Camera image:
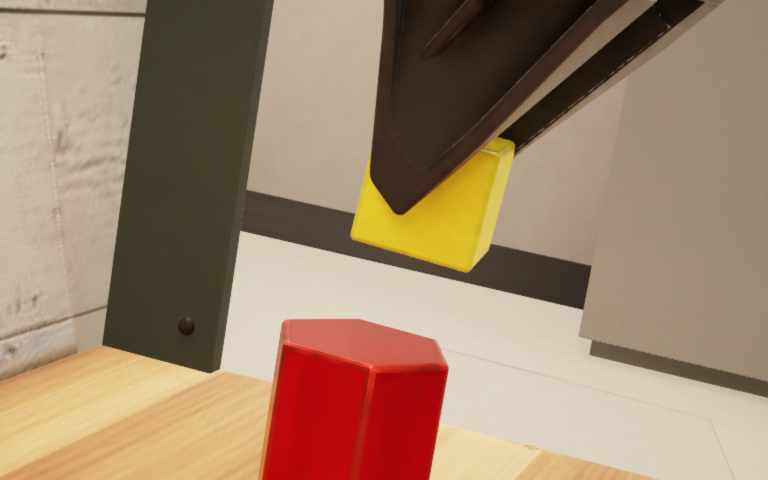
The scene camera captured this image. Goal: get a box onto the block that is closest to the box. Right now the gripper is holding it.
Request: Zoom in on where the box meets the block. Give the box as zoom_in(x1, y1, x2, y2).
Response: zoom_in(240, 40, 620, 420)
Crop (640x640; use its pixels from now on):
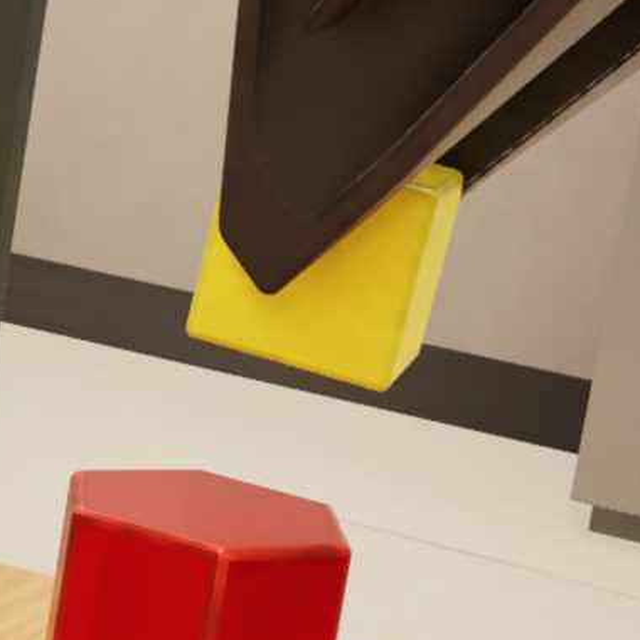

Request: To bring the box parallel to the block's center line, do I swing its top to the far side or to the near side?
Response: far side

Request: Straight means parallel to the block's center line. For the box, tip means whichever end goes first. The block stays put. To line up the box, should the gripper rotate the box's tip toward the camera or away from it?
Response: Rotate the tip 2° toward the camera.

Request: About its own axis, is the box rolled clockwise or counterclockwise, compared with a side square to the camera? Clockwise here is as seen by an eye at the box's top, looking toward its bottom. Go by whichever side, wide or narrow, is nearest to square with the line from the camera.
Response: clockwise

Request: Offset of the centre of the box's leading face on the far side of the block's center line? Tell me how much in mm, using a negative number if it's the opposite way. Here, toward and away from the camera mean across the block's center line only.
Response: 24.5

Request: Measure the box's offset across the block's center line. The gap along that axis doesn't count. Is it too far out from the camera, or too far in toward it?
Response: Too far out from the camera, 24.5 mm.

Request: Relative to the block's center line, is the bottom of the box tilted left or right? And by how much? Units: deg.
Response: 5 degrees left

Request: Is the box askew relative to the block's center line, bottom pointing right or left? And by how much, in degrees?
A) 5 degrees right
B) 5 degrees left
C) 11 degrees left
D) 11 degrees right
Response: B

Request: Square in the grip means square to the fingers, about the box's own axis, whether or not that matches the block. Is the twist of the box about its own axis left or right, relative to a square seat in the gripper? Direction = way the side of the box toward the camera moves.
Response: right
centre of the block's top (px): (208, 505)
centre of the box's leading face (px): (303, 348)
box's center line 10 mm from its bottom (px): (320, 281)
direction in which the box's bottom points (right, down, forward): [-0.24, 0.95, 0.21]

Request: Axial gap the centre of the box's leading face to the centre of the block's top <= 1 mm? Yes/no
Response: no
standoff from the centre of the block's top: 19.0 mm
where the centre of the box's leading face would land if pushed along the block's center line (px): (282, 475)
